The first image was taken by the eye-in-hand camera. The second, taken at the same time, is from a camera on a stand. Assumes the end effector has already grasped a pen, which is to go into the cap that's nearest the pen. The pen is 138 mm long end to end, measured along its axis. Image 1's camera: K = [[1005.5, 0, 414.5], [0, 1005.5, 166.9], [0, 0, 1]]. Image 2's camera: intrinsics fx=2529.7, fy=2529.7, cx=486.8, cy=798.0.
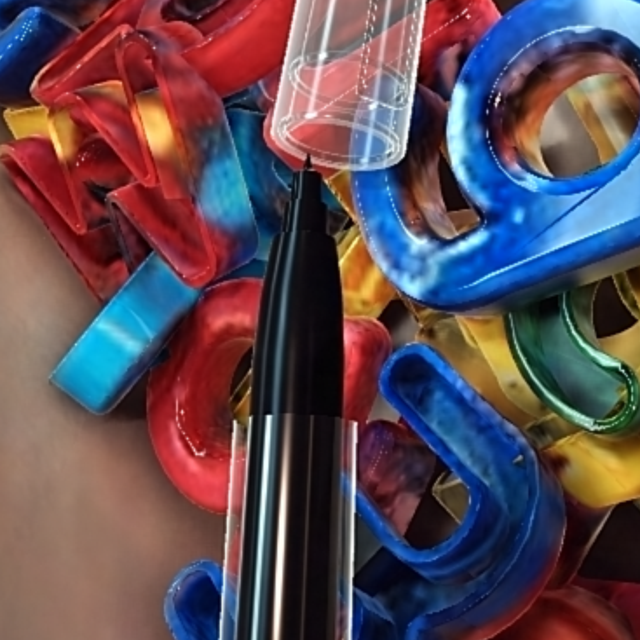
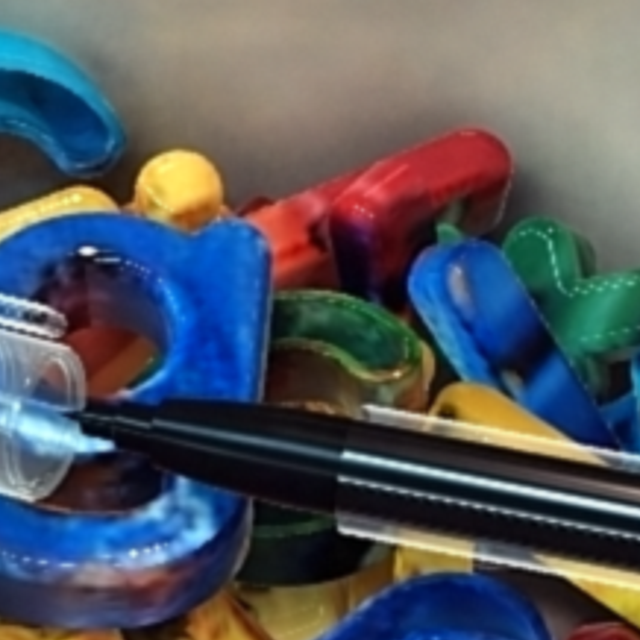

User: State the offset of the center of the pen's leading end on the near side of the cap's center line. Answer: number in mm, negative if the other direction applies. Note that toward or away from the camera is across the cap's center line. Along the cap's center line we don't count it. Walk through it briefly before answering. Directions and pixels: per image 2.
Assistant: Image 2: leading end at [56, 412], cap at [50, 424]
Image 1: leading end at [308, 150], cap at [337, 145]
Let g be the gap along the axis, d the offset away from image 2's camera, and s the offset downward in image 2
s ≈ -0.8 mm
In image 2 it looks 0.2 mm out along the axis: 0.91 g + 0.42 d = 0.2
In image 1 it looks -2.1 mm across the axis (right is positive): 0.95 d - 0.32 s = -2.1
Solving: g = 1.4 mm, d = -2.5 mm
Answer: 2.5
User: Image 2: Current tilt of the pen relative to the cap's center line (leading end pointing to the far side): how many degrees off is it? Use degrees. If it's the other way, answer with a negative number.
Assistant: -6
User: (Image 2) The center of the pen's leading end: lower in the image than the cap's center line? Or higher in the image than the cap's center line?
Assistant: higher
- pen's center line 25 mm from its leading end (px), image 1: [291, 506]
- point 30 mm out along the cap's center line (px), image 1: [267, 566]
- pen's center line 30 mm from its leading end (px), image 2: [512, 499]
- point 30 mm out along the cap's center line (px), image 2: [481, 537]
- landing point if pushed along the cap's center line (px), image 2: [37, 407]
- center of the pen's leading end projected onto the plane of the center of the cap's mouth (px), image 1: [311, 133]
